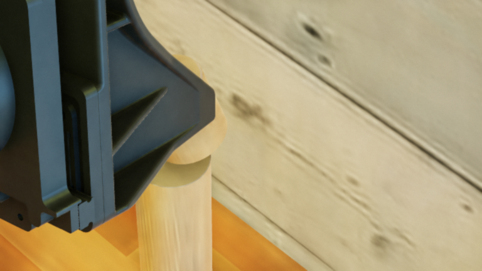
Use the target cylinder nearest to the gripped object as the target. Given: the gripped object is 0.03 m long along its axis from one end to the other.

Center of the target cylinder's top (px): (171, 157)
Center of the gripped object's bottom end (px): (190, 132)
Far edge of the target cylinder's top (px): (170, 127)
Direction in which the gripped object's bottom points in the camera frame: [0.29, 0.59, 0.75]
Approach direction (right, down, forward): [-0.01, 0.66, 0.75]
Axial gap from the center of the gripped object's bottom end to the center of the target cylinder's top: 9.4 mm
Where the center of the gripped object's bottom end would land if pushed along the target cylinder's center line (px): (190, 149)
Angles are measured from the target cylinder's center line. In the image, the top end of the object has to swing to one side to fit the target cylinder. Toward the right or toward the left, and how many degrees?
Toward the right, 17.4°
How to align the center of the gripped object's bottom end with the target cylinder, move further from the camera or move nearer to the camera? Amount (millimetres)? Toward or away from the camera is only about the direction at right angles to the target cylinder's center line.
3.5 mm nearer
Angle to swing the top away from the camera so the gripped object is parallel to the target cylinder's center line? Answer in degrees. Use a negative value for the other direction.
1.7
